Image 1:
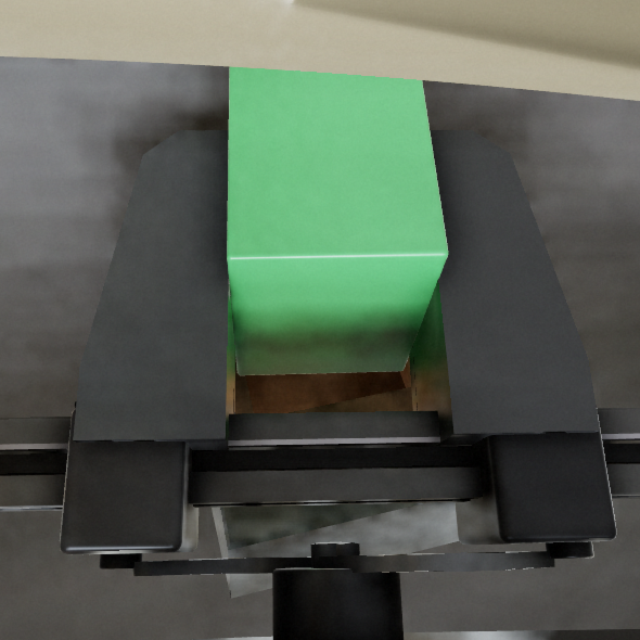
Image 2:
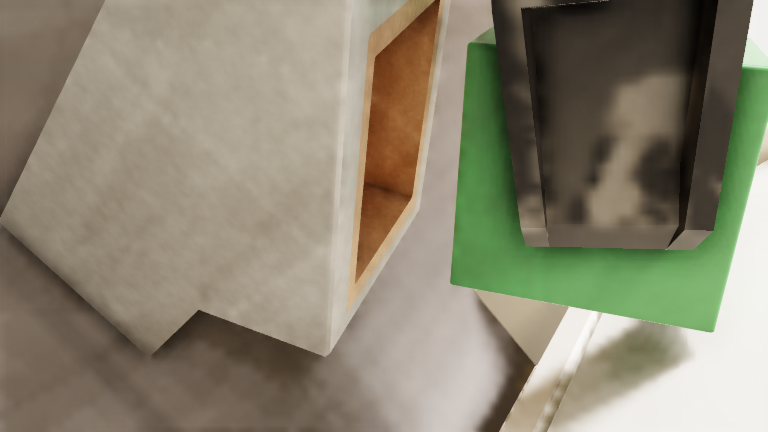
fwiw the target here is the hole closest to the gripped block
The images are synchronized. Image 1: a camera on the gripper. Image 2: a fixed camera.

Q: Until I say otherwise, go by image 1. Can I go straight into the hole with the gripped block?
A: Not yet. Swing the gripped block's tail end 8° away from the camera, pivoting on its leading end. Turn it 11° counterclockwise, as seen from its tail end. Move the gripped block 2.4 mm away from the camera. Then push it straight in.

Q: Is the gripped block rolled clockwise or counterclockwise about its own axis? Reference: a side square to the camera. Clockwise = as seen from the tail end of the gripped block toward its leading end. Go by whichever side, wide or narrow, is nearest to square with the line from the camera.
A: Counterclockwise

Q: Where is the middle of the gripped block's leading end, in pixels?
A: (315,263)

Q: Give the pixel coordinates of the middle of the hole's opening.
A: (312,294)

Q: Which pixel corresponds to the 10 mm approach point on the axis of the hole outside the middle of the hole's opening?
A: (315,262)

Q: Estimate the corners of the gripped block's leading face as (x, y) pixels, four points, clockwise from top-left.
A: (238,169), (381,167), (404,372), (237,376)

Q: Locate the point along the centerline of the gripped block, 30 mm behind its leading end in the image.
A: (325,162)

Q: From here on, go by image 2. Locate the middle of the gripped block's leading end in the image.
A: (475,148)

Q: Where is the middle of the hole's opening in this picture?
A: (397,141)

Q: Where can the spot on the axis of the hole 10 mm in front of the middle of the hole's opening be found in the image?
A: (453,157)

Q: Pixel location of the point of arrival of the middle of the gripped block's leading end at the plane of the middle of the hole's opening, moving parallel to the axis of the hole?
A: (400,127)

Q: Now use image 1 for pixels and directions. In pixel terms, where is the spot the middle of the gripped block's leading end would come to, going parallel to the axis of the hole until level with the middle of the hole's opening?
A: (311,306)
